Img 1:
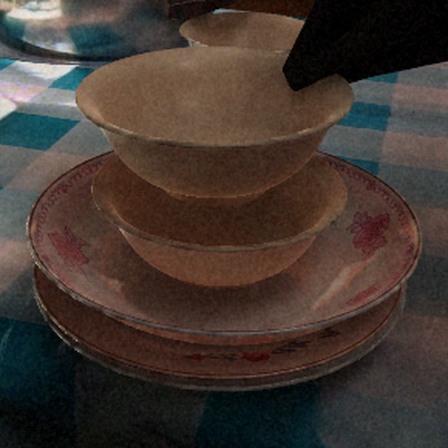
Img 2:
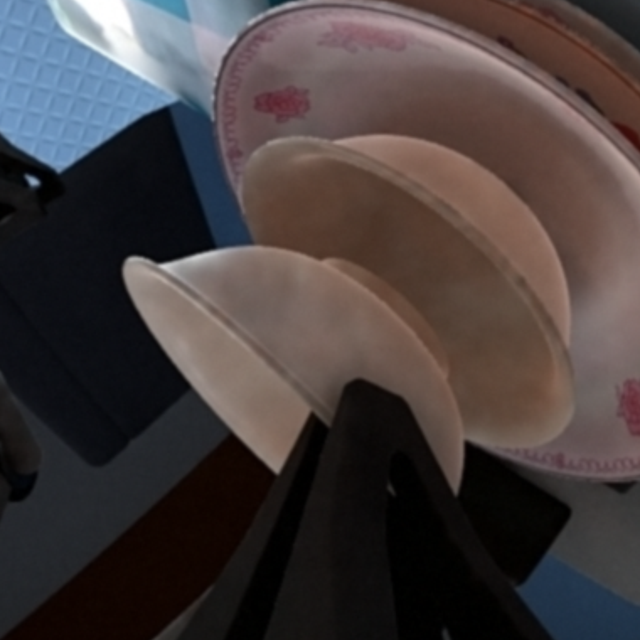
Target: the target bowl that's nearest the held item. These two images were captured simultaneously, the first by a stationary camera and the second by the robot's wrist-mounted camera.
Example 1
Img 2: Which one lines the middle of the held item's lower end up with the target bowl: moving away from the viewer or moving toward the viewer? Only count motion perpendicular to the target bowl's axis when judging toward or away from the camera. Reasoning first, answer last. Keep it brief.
Img 2: leading end at x=379, y=324, target bowl at x=390, y=312
Img 1: leading end at x=215, y=180, target bowl at x=221, y=182
Let g be the gap along the axis, d the offset away from img 2's camera, and s the offset to the right in img 2
s ≈ 0.1 mm
In img 2 it looks 4.5 mm out along the axis: 0.91 g + 0.4 d = 4.5
In img 1 it looks 0.9 mm out along the axis: 0.89 g - 0.37 d - 0.27 s = 0.9
Solving: g = 2.9 mm, d = 4.6 mm
Answer: toward
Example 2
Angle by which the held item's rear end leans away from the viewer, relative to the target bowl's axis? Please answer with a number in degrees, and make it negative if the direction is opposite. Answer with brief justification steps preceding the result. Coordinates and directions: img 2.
If it were straight, the held item would be seen about 68° from end-on
It's seen about 68° from end-on
Its rear end leans 68 - 68 = 0°
Answer: 0
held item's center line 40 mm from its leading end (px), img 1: x=215, y=95
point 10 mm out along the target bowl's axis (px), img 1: x=222, y=162
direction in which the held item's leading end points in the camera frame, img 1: [-0.01, 0.84, 0.54]
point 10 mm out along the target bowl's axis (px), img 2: x=367, y=337
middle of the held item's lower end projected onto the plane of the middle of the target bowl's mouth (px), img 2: x=386, y=317
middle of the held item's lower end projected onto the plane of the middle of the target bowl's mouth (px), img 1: x=215, y=186
